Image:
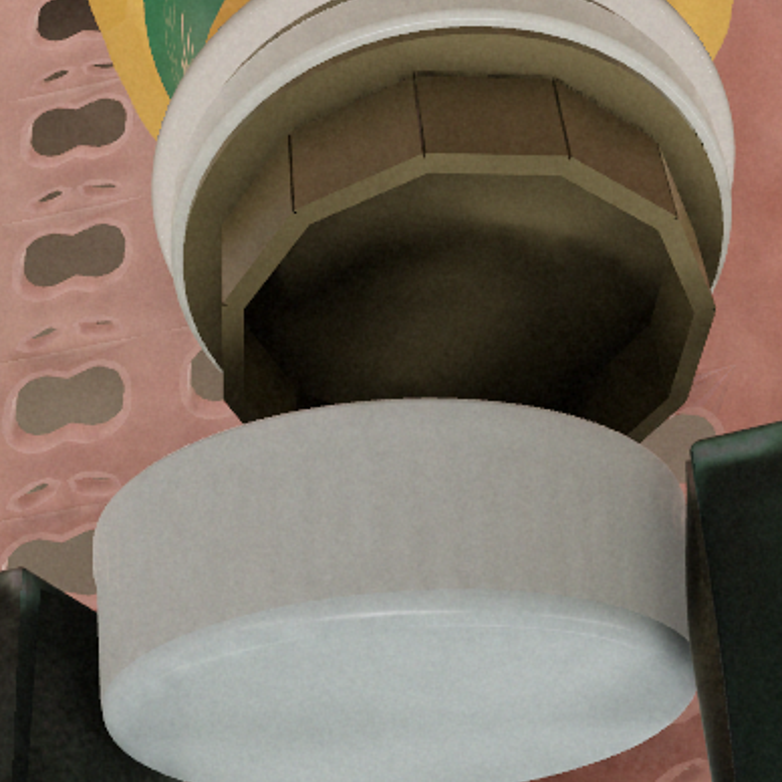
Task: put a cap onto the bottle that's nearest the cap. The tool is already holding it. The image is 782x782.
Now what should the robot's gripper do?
Tilt the cap's rear end 14 degrees to the near side, pivoting on its leading end. Move the cap 6.4 mm right and 6.4 mm to the near side. Then slide it straight on.
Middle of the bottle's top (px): [466, 355]
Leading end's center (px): [391, 542]
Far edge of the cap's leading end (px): [411, 642]
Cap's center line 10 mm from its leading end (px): [401, 683]
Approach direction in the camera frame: [-0.08, -0.81, 0.59]
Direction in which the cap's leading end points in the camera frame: [-0.07, -0.93, 0.37]
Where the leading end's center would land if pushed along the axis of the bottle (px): [380, 431]
